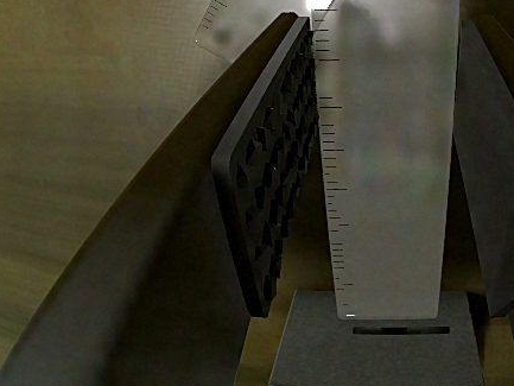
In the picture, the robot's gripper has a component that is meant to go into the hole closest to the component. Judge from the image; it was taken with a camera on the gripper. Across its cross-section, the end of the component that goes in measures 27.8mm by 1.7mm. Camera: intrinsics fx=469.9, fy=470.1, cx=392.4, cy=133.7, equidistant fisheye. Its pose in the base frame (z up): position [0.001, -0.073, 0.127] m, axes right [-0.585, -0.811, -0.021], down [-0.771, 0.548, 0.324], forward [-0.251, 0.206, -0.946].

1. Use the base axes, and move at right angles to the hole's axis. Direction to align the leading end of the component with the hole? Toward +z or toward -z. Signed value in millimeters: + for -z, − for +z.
5.6
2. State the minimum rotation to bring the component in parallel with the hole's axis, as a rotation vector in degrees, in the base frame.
[5, 7, 1]
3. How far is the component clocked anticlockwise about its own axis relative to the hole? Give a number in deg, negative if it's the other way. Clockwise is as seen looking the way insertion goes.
-0.2
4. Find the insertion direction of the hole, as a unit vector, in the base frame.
[-0.81, 0.58, 0.00]
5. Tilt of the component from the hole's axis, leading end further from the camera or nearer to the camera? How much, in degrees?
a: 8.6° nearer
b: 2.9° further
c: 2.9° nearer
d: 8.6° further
d
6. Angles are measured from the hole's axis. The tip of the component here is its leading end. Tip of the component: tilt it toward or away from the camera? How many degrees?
Toward, 8.6°
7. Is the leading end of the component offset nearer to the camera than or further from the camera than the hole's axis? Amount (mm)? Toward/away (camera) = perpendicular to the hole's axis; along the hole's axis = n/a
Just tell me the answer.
Nearer, 5.5 mm
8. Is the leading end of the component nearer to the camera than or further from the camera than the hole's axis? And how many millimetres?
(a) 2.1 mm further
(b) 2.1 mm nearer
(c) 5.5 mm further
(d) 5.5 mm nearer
d
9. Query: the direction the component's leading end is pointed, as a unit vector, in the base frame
[-0.80, 0.58, -0.15]
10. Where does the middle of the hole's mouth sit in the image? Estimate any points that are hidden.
(401, 330)
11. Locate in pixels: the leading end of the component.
(387, 319)
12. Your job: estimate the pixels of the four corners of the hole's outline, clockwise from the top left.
(353, 326), (449, 326), (450, 333), (352, 334)
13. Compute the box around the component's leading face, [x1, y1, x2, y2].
[339, 315, 434, 321]
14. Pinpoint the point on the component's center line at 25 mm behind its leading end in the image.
(386, 254)
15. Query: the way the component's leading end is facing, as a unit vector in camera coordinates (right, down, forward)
[0.00, 0.89, 0.46]
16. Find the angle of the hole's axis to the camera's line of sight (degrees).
47.1°
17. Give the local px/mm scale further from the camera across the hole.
2.2
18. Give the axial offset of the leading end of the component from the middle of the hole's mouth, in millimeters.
9.8 mm
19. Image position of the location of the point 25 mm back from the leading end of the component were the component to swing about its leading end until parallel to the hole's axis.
(386, 245)
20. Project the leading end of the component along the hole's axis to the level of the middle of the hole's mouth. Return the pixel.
(387, 343)
